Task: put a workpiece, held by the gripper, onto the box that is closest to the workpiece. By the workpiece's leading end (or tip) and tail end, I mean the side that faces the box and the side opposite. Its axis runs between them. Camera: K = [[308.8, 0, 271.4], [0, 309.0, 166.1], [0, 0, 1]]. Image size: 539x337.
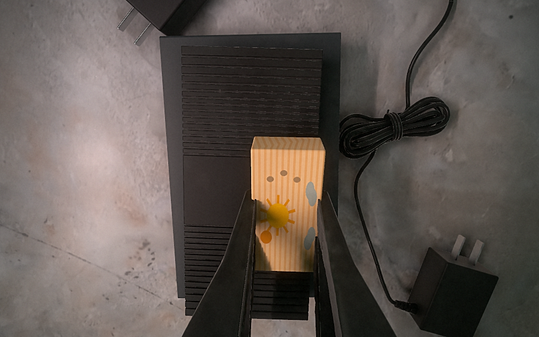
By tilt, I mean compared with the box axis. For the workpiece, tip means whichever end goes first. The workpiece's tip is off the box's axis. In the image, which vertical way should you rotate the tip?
Down
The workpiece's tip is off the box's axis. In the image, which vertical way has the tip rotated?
Up
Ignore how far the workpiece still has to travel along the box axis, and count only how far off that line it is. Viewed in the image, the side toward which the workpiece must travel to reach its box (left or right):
Left
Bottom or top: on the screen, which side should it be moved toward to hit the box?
bottom
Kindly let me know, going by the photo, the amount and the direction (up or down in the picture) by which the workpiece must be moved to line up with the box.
Down, 1.3 mm
